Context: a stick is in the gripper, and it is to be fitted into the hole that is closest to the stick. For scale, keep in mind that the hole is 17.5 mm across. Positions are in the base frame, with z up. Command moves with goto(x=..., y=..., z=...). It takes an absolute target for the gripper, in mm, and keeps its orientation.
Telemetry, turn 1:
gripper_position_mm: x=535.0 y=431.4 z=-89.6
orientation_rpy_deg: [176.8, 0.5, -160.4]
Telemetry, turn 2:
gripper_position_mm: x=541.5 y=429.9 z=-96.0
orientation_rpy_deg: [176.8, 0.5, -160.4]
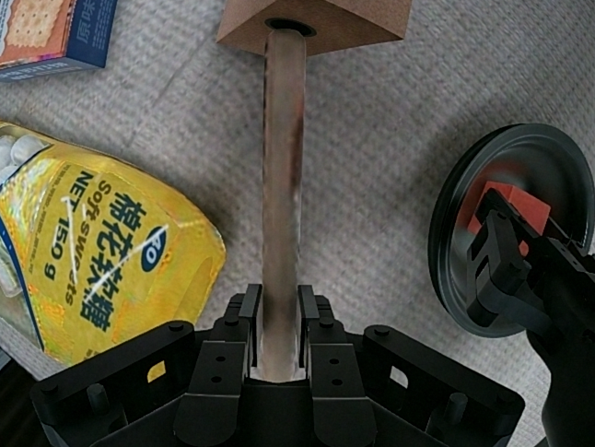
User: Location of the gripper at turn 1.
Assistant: x=535.0 y=431.4 z=-89.6
